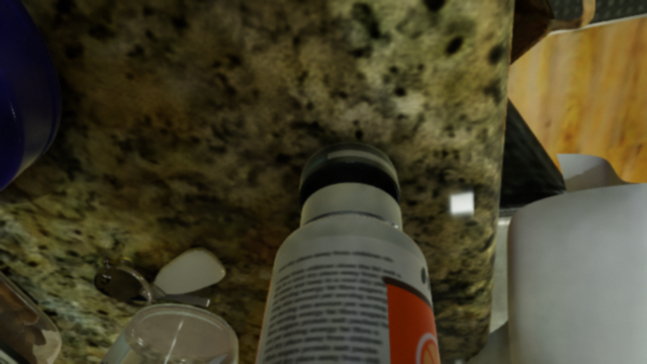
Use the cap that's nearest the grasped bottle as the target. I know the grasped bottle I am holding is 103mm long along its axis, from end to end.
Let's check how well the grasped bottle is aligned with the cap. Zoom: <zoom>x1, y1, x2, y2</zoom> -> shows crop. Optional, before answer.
<zoom>200, 74, 490, 364</zoom>
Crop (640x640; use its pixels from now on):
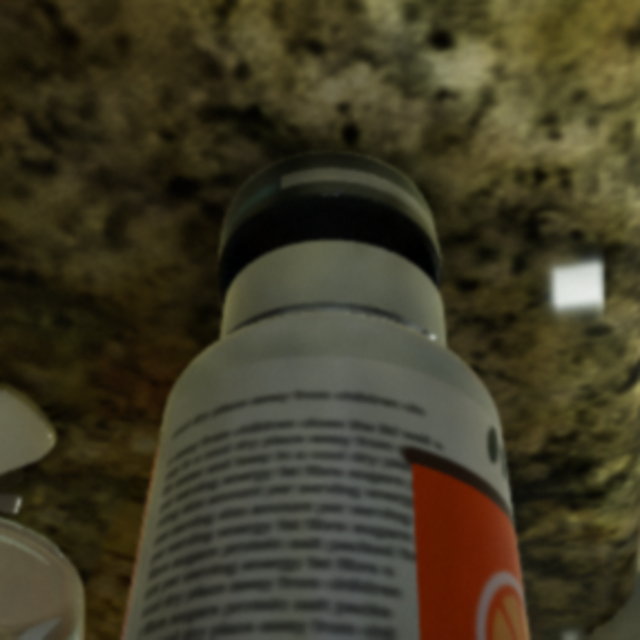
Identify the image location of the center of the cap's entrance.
[328, 284]
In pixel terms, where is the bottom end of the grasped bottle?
[332, 316]
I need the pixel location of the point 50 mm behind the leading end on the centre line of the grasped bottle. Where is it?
[324, 615]
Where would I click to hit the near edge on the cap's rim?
[326, 199]
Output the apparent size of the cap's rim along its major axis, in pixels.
210 px
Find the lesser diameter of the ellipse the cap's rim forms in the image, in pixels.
156 px
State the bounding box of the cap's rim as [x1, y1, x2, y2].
[224, 200, 434, 356]
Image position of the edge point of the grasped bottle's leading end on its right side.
[443, 317]
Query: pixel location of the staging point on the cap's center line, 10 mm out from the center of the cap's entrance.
[329, 324]
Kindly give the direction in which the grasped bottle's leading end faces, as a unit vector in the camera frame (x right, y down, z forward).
[0.07, -0.71, 0.70]
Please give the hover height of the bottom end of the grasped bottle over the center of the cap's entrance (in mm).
8 mm
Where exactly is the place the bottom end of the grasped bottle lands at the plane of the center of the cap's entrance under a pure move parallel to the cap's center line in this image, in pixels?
[332, 283]
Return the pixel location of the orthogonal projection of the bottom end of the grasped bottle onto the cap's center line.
[329, 317]
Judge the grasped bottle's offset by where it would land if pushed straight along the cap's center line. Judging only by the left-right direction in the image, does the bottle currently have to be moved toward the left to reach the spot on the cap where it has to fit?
Yes
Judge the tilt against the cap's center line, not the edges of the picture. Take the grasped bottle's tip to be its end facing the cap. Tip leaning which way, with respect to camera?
Toward the camera.
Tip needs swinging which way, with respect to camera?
Away from the camera.
